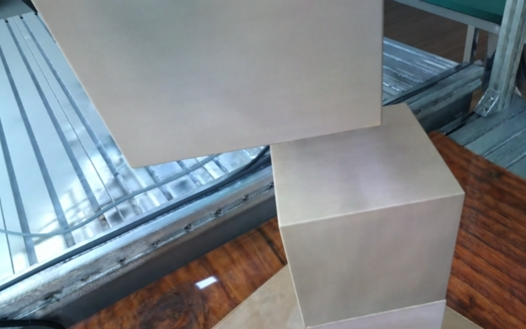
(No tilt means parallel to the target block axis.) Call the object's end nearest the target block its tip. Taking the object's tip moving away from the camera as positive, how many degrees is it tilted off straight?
4°

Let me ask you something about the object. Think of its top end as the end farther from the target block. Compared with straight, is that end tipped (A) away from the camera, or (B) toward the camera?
B

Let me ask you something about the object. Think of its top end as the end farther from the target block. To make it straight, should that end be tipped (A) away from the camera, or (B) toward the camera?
A

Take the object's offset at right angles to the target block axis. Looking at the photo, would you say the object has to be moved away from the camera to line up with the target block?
Yes

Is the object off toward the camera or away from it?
toward

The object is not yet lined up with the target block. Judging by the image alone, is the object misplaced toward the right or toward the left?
Toward the left

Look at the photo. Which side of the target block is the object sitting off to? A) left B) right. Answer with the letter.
A
